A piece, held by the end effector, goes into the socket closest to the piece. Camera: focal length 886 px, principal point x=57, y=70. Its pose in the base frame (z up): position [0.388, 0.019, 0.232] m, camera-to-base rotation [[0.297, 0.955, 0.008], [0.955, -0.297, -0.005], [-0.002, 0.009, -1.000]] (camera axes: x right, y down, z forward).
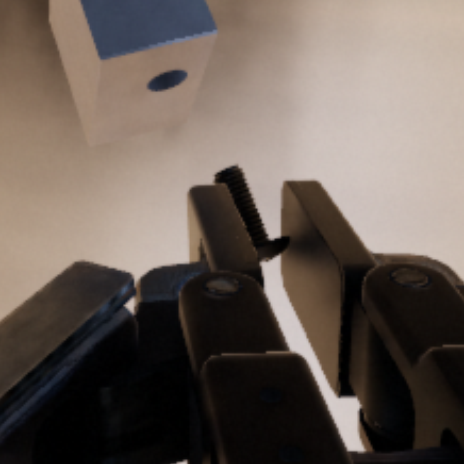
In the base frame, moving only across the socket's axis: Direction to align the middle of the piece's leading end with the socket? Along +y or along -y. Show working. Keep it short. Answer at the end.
Move right ≈ -4.5 mm, along [-0.06, 0.99, 0.12]
Move farther from the camera ≈ -2.1 mm, along [0.45, 0.13, -0.88]
y: -4.5 × 0.99 + -2.1 × 0.13 = -4.7 mm
Final answer: -y
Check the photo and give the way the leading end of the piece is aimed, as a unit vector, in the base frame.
[-0.95, -0.02, -0.32]
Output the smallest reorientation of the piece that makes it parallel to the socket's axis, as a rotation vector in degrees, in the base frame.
[1, -9, -1]
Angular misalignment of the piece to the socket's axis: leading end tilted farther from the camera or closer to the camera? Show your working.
Leading end at x=225, y=169
10 mm back along its center line: x=244, y=219
If it were straight, that would be at x=244, y=217
The difference has a component of 2.0 px farther from the camera
At about 1.31 px/mm, that's 2.0 / 1.31 = 1.5 mm
Its back end leans asin(1.5 / 10) = 9° that way, so its leading end points closer to the camera
Final answer: Closer
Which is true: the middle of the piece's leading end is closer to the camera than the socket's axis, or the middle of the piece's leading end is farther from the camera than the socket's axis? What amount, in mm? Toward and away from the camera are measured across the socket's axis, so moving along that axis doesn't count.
Farther, 2.1 mm
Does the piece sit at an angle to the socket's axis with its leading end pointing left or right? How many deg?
0°
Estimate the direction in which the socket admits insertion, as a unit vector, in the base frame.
[-0.89, 0.00, -0.45]
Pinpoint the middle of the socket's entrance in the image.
x=167, y=80
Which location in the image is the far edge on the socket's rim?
x=170, y=88
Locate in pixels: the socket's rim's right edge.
x=187, y=73
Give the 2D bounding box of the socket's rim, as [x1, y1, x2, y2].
[146, 69, 187, 91]
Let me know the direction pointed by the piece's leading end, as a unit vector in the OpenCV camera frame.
[-0.30, -0.90, 0.31]
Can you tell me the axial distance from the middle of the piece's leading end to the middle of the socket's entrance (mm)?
20.8 mm
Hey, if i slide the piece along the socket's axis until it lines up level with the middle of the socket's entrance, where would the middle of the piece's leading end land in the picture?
x=189, y=76
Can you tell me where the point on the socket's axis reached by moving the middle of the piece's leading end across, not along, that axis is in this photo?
x=202, y=174
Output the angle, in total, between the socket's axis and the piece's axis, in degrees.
9°
